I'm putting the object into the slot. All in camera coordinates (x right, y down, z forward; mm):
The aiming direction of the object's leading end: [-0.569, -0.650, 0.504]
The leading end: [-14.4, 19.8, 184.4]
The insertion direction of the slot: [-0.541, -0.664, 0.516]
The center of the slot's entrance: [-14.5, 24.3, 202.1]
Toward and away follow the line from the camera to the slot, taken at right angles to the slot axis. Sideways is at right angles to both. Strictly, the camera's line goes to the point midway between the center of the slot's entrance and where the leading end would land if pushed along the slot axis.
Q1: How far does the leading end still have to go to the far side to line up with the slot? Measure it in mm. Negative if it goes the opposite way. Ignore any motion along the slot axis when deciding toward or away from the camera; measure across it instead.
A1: 17
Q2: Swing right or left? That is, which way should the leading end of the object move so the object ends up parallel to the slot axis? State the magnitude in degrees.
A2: 2° right
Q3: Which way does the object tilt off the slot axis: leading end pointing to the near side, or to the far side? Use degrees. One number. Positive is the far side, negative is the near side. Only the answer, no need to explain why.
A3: 0
